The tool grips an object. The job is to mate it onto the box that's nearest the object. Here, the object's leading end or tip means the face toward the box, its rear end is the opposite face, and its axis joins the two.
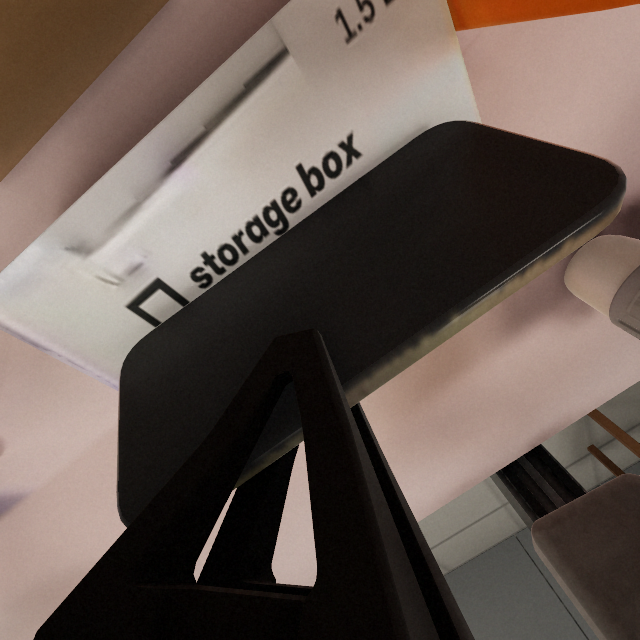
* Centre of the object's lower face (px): (284, 243)
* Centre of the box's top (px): (255, 230)
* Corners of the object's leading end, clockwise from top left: (136, 339), (425, 127), (429, 149), (154, 350)
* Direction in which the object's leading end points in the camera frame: [-0.40, -0.60, 0.69]
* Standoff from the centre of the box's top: 6.6 mm
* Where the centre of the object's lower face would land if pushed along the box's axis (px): (281, 238)

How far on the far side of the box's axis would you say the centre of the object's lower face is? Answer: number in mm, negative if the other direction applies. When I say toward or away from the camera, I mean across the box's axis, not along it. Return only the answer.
+7.6

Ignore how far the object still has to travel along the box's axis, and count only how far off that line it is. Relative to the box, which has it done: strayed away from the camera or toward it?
away

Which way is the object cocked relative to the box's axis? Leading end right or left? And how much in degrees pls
Left, 5°

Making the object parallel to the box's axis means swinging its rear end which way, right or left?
Left

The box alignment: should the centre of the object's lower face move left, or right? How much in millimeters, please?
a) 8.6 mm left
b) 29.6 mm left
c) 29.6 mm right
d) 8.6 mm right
a

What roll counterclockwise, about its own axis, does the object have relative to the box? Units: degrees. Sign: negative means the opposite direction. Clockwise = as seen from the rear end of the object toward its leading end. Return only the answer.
-5

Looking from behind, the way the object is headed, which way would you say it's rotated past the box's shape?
Clockwise.

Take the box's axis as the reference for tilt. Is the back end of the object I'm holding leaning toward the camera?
No.
